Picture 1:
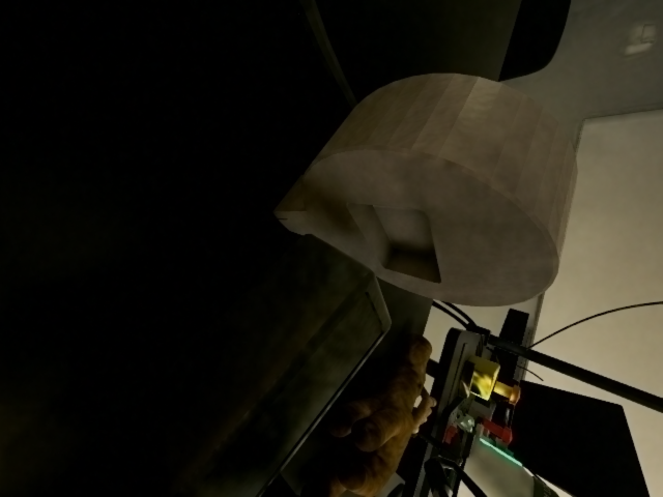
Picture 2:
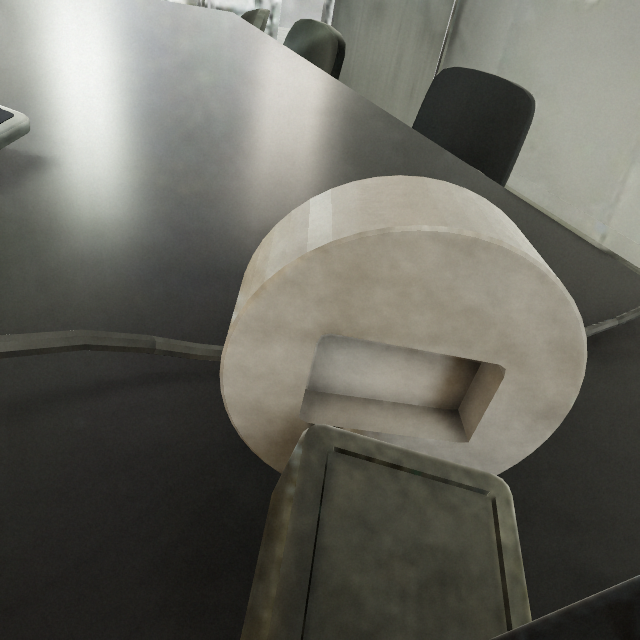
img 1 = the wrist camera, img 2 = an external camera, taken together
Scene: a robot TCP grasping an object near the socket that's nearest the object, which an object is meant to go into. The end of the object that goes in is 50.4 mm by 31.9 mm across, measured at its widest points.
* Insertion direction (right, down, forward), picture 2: [0.01, -0.57, 0.82]

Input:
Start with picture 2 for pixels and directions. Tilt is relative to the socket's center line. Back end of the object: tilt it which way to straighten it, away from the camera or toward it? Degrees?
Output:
Toward the camera, 8°

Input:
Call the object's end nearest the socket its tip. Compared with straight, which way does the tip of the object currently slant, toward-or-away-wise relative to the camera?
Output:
Toward the camera
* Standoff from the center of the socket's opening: 21.6 mm

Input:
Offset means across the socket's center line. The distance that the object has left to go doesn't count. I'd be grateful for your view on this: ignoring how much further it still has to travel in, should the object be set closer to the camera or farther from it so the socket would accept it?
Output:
closer

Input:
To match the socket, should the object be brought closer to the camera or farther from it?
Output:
Closer
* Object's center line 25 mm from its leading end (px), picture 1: (315, 330)

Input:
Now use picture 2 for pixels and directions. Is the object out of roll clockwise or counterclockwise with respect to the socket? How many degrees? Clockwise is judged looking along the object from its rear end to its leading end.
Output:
6 deg clockwise

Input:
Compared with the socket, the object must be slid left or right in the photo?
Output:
Right

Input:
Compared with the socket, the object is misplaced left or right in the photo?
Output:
Left
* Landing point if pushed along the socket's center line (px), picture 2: (379, 411)
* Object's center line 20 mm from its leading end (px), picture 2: (385, 560)
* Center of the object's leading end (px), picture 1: (356, 280)
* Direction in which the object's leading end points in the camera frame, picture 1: [0.66, -0.70, 0.27]

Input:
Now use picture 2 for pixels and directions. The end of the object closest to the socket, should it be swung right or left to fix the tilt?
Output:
It should be swung left.

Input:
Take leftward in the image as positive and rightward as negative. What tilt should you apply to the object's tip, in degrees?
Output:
8°
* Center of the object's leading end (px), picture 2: (387, 475)
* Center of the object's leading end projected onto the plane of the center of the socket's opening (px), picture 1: (379, 238)
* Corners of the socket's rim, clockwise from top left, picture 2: (319, 331), (512, 362), (466, 445), (297, 421)
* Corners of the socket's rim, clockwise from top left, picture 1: (343, 202), (426, 209), (445, 285), (382, 267)
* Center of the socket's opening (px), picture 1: (398, 247)
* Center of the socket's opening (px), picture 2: (399, 393)

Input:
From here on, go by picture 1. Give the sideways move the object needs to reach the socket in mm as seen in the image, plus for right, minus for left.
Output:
+8.5 mm
